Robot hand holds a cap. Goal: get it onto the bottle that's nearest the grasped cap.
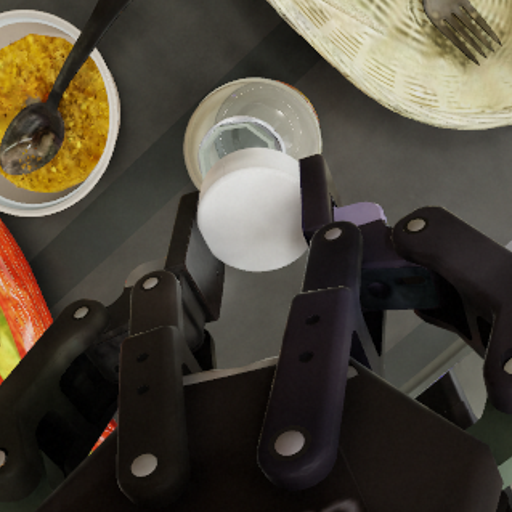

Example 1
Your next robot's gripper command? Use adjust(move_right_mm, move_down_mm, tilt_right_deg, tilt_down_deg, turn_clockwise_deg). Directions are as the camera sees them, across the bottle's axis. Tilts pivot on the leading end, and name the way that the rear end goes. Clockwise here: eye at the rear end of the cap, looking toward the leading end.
adjust(-11.5, -6.1, -6, -18, 0)
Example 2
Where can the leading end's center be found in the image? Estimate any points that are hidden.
(257, 199)
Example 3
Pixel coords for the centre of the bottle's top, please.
(236, 161)
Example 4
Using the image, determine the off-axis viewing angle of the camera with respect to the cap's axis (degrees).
28.1 deg
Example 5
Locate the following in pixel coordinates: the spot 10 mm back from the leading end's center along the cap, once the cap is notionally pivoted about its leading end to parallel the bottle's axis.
(253, 206)
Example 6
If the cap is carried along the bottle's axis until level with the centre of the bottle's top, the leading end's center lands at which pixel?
(269, 179)
